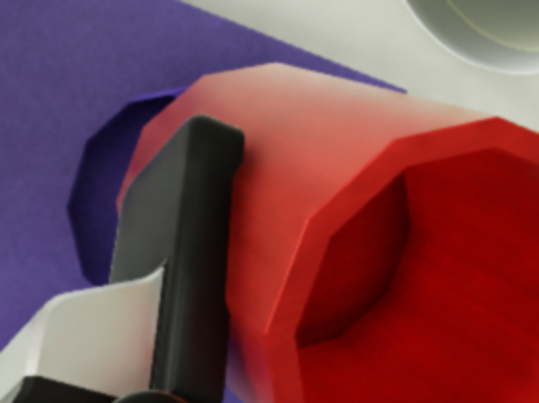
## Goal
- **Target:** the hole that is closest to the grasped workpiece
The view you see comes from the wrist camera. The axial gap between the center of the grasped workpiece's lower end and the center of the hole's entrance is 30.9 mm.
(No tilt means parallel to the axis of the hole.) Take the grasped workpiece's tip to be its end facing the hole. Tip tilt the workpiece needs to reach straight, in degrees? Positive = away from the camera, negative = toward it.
-3°

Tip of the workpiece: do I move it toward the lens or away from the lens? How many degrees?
Toward the lens, 3°

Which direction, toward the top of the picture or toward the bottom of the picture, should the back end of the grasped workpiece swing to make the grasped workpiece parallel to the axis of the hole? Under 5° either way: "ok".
up

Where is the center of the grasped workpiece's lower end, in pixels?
(260, 207)

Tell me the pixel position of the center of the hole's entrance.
(194, 211)

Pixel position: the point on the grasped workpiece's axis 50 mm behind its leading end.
(401, 291)

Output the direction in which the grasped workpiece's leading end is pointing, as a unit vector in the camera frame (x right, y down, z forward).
[-0.40, -0.18, 0.90]

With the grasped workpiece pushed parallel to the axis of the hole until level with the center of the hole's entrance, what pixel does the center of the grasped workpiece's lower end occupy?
(195, 210)

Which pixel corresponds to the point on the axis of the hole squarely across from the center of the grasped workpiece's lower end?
(259, 207)

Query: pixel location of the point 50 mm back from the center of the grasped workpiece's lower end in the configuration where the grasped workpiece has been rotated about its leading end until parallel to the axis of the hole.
(421, 198)
